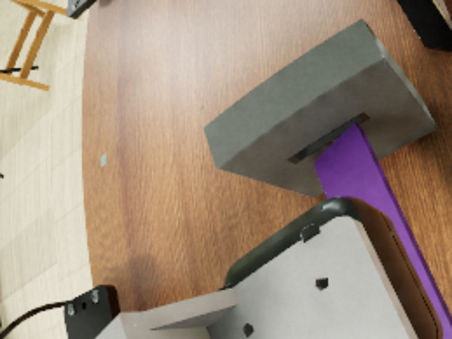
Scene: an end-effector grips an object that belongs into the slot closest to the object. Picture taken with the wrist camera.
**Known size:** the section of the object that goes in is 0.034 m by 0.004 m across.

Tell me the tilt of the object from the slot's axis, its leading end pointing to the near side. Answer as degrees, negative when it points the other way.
-7

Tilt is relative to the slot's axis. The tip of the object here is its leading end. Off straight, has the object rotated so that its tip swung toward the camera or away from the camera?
Away from the camera

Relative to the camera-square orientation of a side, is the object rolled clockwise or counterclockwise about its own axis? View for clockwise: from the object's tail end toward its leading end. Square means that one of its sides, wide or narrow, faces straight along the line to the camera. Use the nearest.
counterclockwise

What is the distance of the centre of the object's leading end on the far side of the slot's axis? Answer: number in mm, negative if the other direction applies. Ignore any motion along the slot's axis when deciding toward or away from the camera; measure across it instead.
0.1

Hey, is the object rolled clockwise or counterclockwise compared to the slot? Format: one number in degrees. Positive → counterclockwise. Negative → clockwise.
20

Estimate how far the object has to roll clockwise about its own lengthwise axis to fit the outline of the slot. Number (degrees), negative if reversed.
20
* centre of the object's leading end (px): (334, 142)
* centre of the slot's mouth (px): (327, 138)
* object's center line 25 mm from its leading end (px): (352, 181)
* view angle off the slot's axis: 63°
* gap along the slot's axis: 3.5 mm
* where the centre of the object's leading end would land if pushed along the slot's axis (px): (332, 136)
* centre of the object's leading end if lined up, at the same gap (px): (330, 144)
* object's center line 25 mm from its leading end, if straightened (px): (353, 183)
